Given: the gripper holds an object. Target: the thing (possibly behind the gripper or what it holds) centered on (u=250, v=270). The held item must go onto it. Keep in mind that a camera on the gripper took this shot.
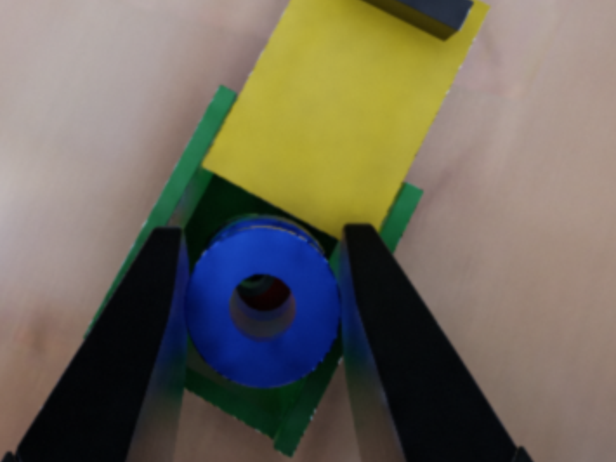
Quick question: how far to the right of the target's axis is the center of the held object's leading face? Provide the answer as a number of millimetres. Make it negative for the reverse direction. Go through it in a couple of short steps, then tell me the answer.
Leading end at (264, 282), target at (250, 270)
Gap along the axis ≈ 17.7 mm
Pushed straight on, it lands at (264, 265)
Its miss has a component of 13.9 px to the right
Scale that way ≈ 5.66 px/mm
Offset = 13.9 / 5.66 = 2.5 mm
Answer: 2.5

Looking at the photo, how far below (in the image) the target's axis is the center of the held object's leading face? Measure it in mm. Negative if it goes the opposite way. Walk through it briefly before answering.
Leading end at (264, 282), target at (250, 270)
Gap along the axis ≈ 17.7 mm
Pushed straight on, it lands at (264, 265)
Its miss has a component of 4.3 px toward the top of the picture
Scale that way ≈ 5.81 px/mm
Offset = 4.3 / 5.81 = 0.7 mm
Answer: -0.7

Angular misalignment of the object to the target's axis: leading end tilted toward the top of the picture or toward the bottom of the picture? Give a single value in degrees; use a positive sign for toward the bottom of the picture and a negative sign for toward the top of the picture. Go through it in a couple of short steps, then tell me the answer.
Leading end at (264, 282)
10 mm back along its center line: (262, 299)
If it were straight, that would be at (263, 294)
The difference has a component of 5.1 px toward the bottom of the picture
At about 7.78 px/mm, that's 5.1 / 7.78 = 0.7 mm
Its tail end leans asin(0.7 / 10) = 4° that way, so its leading end points toward the top of the picture
Answer: -4

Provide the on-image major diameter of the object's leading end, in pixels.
137 px

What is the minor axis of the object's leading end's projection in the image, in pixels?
133 px

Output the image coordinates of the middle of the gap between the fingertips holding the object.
(262, 241)

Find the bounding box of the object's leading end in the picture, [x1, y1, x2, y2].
[197, 214, 331, 350]

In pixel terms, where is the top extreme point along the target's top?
(250, 215)

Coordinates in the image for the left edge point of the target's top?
(196, 269)

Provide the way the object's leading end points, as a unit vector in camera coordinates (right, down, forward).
[0.04, 0.06, 1.00]
